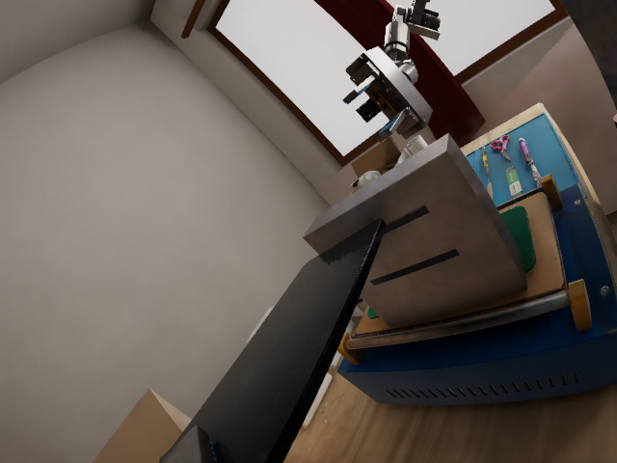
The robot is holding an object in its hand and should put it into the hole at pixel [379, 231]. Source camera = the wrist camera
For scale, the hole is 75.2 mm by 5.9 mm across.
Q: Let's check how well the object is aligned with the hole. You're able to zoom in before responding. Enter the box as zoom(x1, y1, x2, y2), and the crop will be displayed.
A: zoom(150, 83, 530, 463)
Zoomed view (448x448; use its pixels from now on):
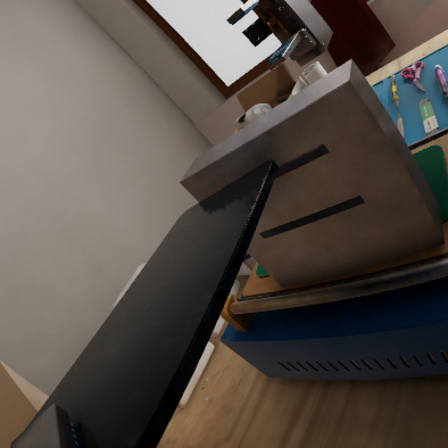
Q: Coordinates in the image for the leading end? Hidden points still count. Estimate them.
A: x=227, y=189
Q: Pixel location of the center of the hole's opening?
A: x=270, y=175
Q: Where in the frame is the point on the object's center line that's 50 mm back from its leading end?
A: x=195, y=244
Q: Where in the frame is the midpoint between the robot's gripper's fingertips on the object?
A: x=59, y=445
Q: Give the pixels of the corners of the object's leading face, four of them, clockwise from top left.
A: x=185, y=210, x=271, y=157, x=276, y=164, x=190, y=216
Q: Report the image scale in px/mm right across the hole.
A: 1.8
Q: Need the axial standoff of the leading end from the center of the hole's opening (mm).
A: 8 mm
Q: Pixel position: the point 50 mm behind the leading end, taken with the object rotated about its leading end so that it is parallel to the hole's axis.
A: x=189, y=255
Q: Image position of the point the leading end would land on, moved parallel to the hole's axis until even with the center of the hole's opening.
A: x=232, y=180
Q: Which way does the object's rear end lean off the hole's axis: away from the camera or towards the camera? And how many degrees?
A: Towards, 11 degrees
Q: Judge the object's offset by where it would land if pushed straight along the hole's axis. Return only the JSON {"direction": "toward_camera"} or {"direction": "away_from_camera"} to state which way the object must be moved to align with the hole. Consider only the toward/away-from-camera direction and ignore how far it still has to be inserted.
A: {"direction": "toward_camera"}
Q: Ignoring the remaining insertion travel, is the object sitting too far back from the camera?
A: Yes.
